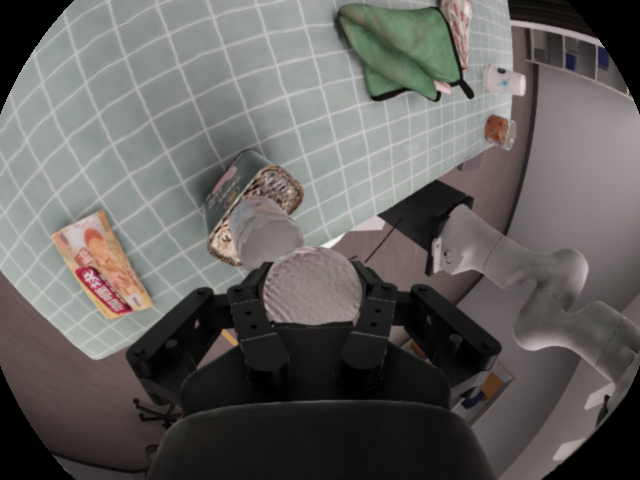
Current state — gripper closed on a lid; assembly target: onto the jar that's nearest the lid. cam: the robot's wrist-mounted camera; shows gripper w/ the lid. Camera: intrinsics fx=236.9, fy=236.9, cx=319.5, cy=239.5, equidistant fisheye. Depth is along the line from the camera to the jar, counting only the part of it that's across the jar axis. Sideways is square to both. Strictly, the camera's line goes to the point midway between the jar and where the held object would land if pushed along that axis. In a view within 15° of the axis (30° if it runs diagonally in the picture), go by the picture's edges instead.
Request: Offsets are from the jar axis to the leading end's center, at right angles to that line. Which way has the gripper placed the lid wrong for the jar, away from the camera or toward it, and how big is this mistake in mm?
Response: Away from the camera, 2.8 mm.

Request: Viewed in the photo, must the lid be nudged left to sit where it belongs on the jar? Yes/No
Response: Yes

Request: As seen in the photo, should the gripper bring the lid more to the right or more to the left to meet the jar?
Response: It should bring it more to the left.

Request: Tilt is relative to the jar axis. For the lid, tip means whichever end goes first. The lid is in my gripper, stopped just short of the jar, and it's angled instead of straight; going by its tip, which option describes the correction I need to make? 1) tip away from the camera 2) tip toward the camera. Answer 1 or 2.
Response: 2

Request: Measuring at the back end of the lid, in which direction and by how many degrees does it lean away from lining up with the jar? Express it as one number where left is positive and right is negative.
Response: +18°

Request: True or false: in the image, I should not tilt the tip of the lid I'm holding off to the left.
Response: False

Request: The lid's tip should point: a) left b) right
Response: a
